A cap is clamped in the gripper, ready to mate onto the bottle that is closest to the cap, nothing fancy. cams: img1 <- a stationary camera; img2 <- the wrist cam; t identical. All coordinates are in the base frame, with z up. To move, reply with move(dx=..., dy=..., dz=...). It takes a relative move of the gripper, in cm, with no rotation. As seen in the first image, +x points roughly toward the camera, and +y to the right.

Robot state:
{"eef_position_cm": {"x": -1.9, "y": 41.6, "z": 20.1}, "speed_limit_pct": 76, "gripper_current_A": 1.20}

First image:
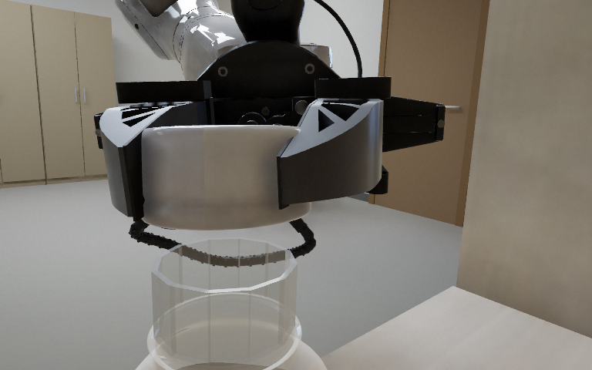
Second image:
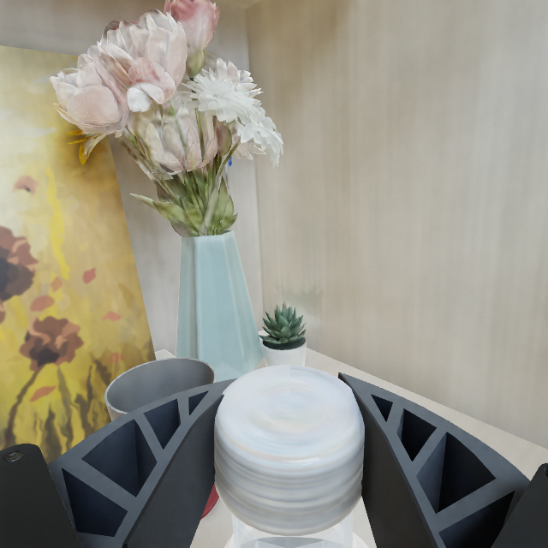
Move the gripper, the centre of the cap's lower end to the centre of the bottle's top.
move(dx=0.2, dy=0.0, dz=-1.2)
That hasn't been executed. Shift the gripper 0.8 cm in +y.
move(dx=0.0, dy=0.8, dz=0.0)
